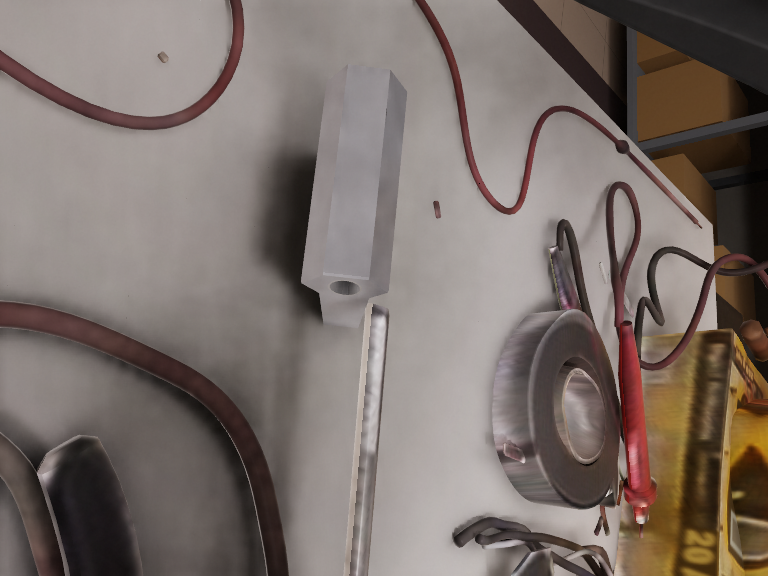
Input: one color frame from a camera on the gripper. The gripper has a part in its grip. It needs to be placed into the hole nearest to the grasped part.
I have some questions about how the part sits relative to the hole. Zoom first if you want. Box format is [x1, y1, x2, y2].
[210, 240, 480, 510]
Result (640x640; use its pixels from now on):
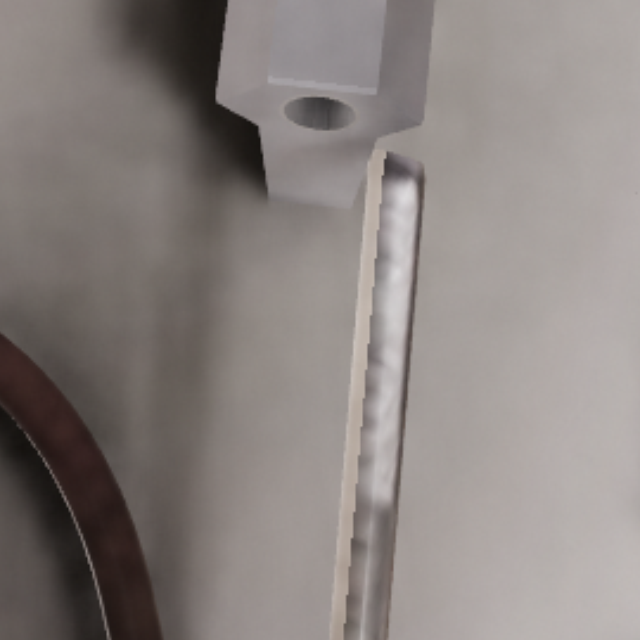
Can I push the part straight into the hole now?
No. Swing the part's tail end 4.6° nearer to the camera, pivoting on its leading end. Move the part 8.0 mm to the left and 4.5 mm nearer to the camera. Then guide it straight in.
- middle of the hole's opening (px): (319, 114)
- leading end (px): (397, 150)
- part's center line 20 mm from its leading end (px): (380, 352)
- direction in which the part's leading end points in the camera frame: [0.08, -0.98, 0.19]
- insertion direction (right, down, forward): [0.09, -0.96, 0.27]
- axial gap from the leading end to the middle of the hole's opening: 1.6 mm
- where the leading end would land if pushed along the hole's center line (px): (398, 134)
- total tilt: 4.7°
